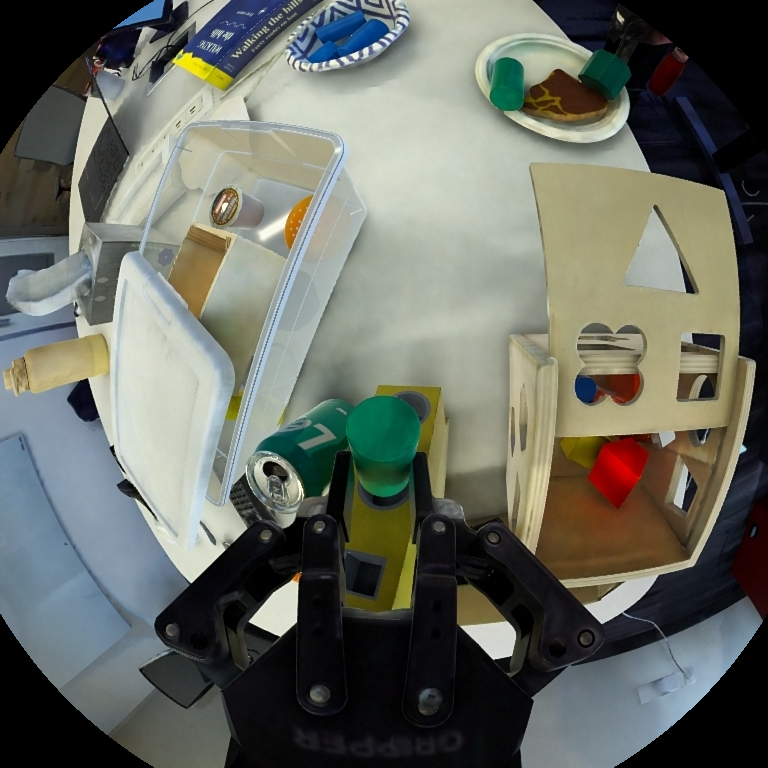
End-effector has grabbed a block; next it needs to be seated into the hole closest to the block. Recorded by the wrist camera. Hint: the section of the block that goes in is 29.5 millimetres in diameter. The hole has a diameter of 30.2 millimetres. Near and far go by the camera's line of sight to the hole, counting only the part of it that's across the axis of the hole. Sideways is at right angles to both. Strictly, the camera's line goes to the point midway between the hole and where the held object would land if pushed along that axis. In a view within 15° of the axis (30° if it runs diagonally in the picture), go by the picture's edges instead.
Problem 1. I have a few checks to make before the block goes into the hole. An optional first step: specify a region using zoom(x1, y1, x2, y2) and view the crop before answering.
zoom(300, 360, 480, 540)
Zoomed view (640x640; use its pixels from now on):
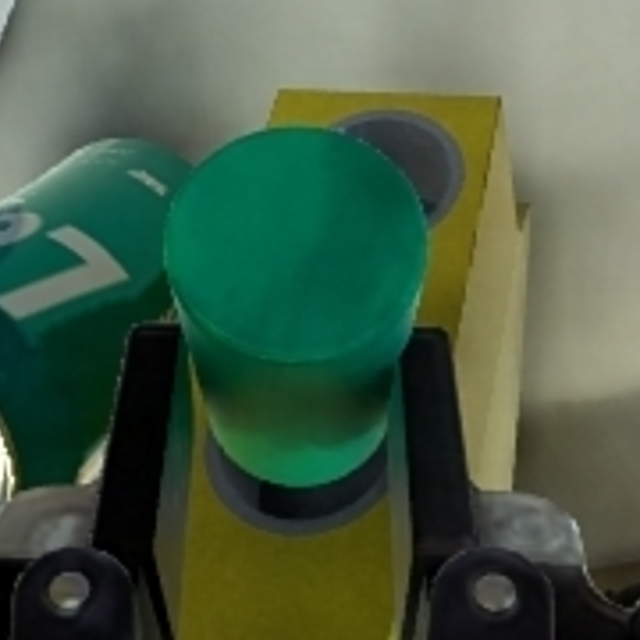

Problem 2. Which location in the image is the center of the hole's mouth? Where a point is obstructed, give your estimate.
(304, 438)

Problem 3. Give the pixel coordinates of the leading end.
(299, 398)

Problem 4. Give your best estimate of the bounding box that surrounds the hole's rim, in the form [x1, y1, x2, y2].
[219, 361, 393, 520]

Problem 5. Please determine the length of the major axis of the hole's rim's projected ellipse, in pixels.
178 px

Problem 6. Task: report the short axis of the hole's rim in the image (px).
154 px

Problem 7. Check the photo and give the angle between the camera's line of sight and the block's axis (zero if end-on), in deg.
18 deg

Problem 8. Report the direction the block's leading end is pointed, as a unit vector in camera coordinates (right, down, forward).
[0.01, 0.56, 0.83]

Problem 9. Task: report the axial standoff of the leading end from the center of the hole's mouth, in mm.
14 mm

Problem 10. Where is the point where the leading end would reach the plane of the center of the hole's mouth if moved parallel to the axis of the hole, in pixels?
(317, 434)

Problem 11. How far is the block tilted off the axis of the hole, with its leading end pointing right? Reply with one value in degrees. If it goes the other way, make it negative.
-7

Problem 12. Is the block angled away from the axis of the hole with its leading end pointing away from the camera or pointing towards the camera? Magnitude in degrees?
away, 14 deg
